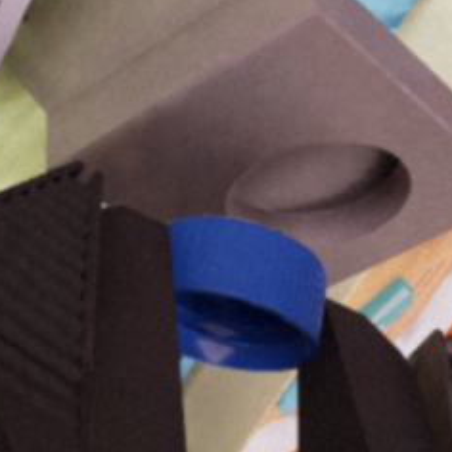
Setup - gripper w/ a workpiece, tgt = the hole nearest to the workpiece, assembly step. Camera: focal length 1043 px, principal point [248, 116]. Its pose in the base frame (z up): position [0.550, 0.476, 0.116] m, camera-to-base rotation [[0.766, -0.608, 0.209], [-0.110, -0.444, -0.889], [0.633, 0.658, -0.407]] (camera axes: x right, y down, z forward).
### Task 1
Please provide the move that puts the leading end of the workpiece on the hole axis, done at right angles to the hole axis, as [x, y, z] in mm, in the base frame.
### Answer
[12.5, -4.0, 8.7]
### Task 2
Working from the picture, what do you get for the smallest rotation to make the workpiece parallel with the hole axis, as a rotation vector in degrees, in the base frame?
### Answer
[-1, 18, -5]
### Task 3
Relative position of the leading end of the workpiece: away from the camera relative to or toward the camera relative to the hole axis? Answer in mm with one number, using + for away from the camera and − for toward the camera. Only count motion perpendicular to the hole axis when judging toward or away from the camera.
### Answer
-3.6
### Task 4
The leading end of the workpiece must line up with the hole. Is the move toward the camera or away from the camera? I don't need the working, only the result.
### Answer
Away
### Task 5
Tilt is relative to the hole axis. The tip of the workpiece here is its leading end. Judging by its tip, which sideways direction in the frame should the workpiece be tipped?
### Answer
Left
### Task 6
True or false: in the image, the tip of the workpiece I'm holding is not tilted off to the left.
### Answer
True
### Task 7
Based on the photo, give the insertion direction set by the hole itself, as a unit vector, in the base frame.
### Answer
[0.52, -0.20, -0.83]
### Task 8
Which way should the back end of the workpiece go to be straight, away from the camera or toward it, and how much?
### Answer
Toward the camera, 4 degrees.
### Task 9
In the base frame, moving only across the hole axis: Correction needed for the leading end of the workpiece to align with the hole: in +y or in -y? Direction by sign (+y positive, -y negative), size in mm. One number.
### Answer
-4.0
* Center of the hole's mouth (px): [318, 198]
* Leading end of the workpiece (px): [239, 256]
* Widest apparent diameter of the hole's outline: 187 px
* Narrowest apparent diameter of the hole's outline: 104 px
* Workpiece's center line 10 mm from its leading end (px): [226, 310]
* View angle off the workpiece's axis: 65°
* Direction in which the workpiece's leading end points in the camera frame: [0.21, -0.82, 0.54]
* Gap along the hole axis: 11.8 mm
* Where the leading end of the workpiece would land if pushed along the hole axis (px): [232, 200]
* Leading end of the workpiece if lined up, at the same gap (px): [328, 254]
